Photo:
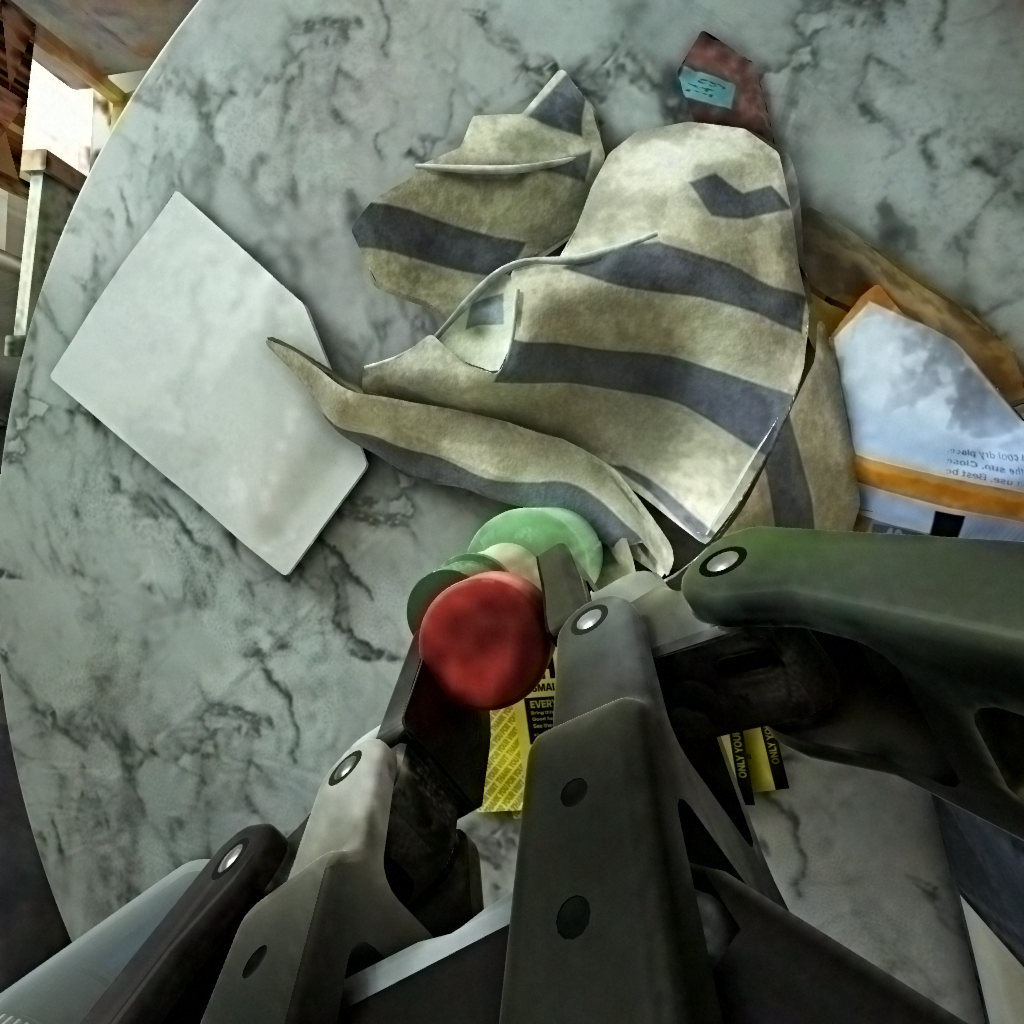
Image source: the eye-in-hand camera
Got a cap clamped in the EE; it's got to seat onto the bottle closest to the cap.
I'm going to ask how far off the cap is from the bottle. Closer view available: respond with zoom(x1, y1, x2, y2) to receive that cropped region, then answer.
zoom(340, 400, 680, 740)
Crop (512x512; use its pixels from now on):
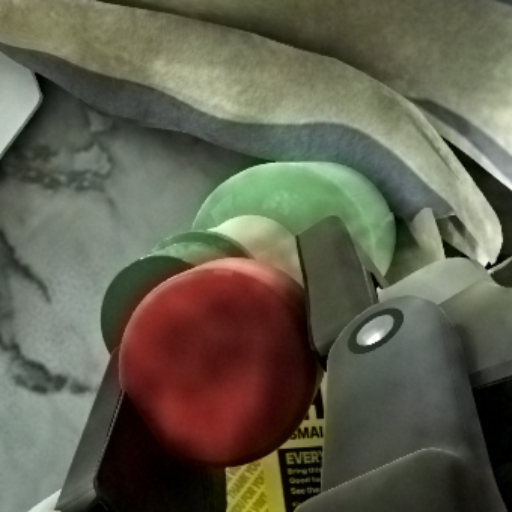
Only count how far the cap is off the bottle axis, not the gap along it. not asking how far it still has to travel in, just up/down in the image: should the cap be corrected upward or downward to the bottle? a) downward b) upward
b
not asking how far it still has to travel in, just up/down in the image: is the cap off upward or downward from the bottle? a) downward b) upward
a
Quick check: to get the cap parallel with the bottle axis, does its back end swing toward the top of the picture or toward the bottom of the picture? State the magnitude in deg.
0°
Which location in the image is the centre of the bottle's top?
(162, 322)
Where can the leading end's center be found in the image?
(236, 346)
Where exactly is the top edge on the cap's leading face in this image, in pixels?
(236, 255)
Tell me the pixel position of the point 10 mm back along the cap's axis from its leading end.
(219, 364)
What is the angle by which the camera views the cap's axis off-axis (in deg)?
18°
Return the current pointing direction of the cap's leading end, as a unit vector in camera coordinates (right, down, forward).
[0.19, 0.00, 0.98]
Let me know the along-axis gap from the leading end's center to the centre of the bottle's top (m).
0.006 m
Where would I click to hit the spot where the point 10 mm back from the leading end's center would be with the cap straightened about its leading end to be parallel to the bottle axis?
(219, 364)
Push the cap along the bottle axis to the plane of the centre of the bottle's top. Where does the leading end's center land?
(245, 337)
